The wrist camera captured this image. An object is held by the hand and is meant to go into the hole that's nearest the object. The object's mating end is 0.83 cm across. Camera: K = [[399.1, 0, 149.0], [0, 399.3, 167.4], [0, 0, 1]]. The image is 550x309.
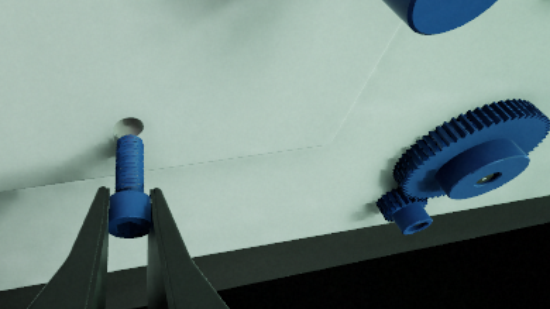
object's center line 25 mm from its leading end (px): (130, 217)
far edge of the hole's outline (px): (130, 138)
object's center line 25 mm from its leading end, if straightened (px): (145, 214)
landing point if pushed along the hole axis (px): (128, 136)
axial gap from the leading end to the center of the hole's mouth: 2.7 mm
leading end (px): (130, 143)

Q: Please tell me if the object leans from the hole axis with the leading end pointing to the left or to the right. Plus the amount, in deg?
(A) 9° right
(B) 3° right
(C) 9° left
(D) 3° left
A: A

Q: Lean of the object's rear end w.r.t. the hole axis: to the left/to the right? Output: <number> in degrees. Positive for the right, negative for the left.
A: -9
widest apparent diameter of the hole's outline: 31 px
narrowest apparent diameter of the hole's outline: 21 px
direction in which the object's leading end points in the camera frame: [-0.03, -0.82, 0.57]

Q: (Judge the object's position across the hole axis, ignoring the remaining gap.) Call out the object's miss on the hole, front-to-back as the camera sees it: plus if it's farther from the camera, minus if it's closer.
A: +3.4 mm

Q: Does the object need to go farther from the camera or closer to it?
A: Closer to the camera, by 3.4 mm.
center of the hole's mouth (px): (128, 128)
